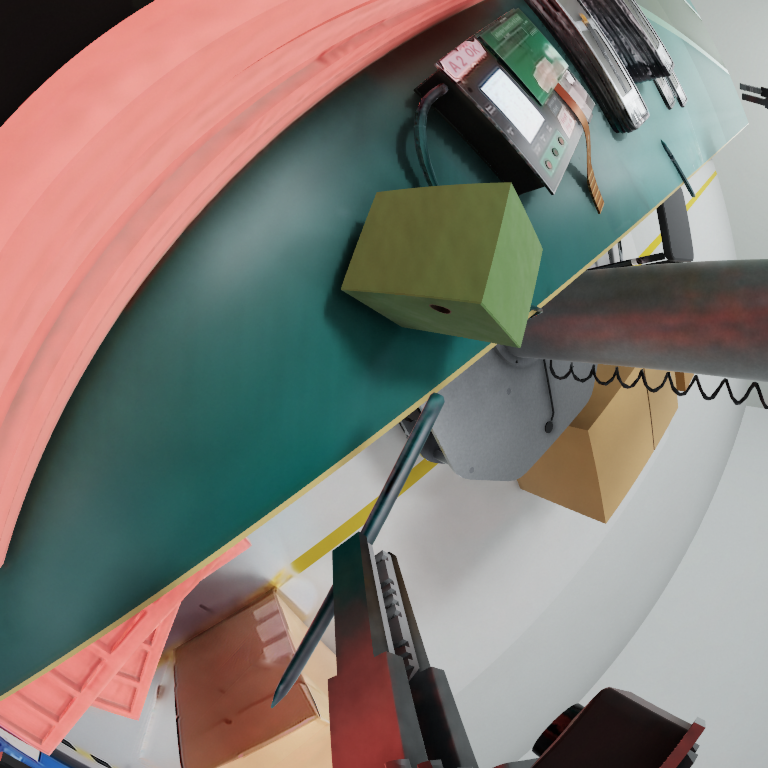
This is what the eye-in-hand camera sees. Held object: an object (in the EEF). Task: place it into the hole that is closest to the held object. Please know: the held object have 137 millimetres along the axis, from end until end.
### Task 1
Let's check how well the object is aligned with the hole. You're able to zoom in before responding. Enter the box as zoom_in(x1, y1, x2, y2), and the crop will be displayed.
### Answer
zoom_in(340, 260, 560, 480)
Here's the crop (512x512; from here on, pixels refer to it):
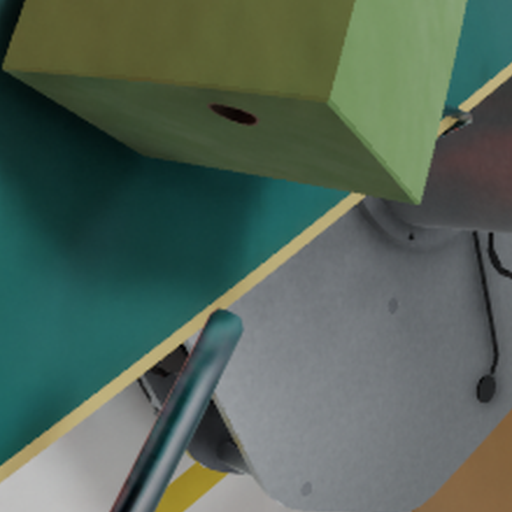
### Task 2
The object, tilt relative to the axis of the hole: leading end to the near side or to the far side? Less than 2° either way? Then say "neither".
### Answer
Far side
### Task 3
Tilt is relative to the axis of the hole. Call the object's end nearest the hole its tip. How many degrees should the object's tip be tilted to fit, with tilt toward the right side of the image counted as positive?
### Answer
-9°
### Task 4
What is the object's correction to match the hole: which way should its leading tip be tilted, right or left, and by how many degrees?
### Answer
Left, 9 degrees
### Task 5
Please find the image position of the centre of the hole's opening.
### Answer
[232, 114]
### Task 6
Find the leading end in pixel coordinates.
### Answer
[231, 314]
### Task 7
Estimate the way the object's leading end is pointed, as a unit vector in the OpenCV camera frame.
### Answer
[0.45, -0.88, 0.17]
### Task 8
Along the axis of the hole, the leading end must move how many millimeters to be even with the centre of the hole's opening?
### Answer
28 mm
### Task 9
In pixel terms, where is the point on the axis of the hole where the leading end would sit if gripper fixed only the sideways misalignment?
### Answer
[177, 297]
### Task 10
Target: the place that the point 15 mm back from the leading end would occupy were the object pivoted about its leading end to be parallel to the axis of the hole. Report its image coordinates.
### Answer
[200, 413]
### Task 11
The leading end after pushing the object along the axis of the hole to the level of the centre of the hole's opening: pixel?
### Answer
[284, 134]
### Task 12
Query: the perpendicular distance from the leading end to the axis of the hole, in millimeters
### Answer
8 mm
